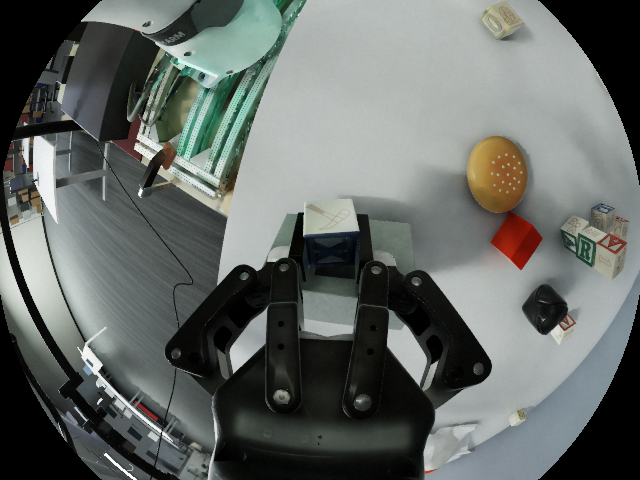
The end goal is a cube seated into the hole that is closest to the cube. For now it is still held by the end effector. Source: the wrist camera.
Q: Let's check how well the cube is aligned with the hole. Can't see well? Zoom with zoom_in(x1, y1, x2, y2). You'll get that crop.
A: zoom_in(290, 190, 400, 300)
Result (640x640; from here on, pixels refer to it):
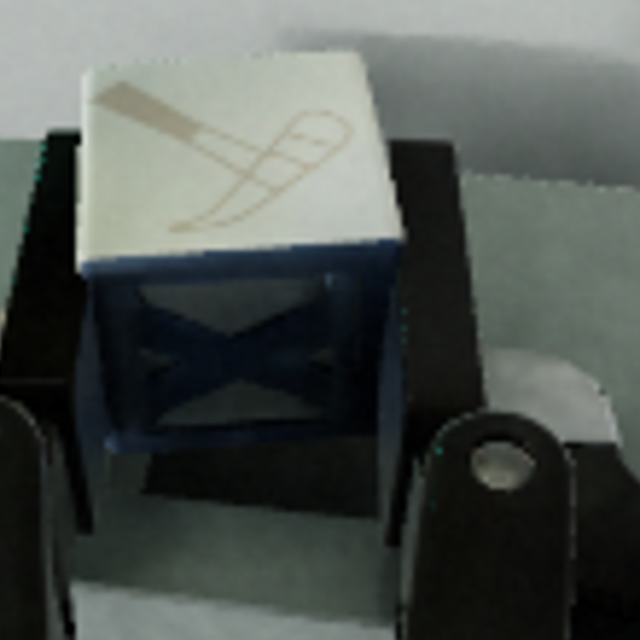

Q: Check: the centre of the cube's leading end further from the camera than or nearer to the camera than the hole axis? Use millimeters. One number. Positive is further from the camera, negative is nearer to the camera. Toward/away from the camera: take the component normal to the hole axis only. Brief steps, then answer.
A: Leading end at x=238, y=343, hole at x=274, y=389
Gap along the axis ≈ 1.9 mm
Pushed straight in, it lands at x=239, y=354
Its miss has a component of 35.9 px further from the camera
Scale that way ≈ 6.73 px/mm
Offset = 35.9 / 6.73 = 5.3 mm
Answer: 5.3

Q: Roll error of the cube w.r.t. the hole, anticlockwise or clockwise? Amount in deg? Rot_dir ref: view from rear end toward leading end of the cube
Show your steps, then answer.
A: Across its leading end, its midline runs from x=107, y=351 to x=369, y=334
Matched to the hole, that would run from x=110, y=329 to x=369, y=357
So it's rolled about 13° anticlockwise
Answer: Anticlockwise, 13°

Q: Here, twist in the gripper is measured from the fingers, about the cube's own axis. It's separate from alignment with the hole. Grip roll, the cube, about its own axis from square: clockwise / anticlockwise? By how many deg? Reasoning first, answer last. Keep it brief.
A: Across its leading end, its midline runs from x=107, y=351 to x=369, y=334
Square in the fingers, that would run from x=107, y=340 to x=370, y=345
So it's rolled about 6° anticlockwise
Answer: Anticlockwise, 6°

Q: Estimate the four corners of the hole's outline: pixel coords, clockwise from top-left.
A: x=164, y=274, x=425, y=298, x=403, y=525, x=103, y=489

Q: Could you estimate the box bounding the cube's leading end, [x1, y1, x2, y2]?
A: [107, 241, 388, 459]

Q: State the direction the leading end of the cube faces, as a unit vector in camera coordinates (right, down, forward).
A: [0.05, 0.69, 0.72]
